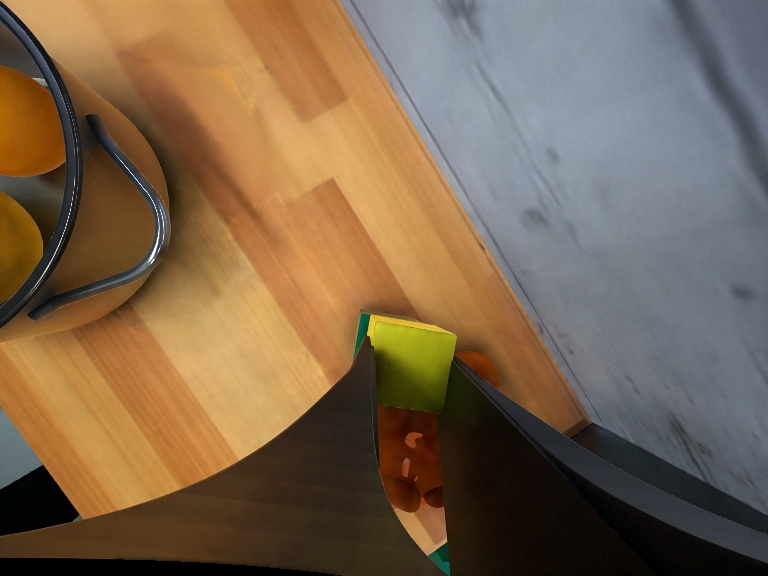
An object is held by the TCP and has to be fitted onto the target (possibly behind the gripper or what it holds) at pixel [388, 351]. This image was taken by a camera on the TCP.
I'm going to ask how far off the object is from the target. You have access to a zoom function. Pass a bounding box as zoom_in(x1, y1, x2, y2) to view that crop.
zoom_in(320, 280, 470, 430)
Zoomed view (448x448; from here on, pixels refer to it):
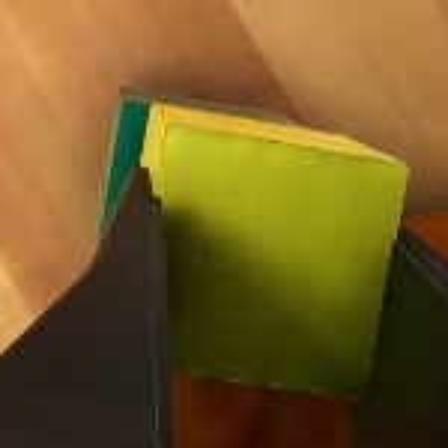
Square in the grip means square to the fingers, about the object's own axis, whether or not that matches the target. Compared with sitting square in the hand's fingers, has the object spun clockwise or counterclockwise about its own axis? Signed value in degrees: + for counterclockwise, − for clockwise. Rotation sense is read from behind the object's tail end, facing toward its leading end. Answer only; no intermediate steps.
1
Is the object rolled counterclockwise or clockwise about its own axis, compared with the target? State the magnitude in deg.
1° clockwise
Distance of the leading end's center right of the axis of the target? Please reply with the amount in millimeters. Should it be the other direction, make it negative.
4.0
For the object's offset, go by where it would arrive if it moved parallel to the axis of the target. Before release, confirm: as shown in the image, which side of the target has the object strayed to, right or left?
Right
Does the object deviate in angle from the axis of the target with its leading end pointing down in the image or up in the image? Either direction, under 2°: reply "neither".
neither
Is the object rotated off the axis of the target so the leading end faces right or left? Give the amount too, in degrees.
0°
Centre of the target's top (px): [203, 213]
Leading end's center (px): [232, 214]
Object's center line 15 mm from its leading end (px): [249, 237]
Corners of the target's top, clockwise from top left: [122, 99], [316, 130], [283, 325], [88, 297]
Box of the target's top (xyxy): [88, 99, 316, 325]
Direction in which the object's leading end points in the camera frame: [-0.10, 0.00, 0.99]
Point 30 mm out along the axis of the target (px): [231, 266]
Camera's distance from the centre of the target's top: 14.4 cm
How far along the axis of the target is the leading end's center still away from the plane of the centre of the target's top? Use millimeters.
Can't tell exactly from nearly end-on: probably 0 to 14 mm. A look from the side would settle it.
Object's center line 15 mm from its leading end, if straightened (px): [248, 238]
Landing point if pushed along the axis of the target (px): [230, 210]
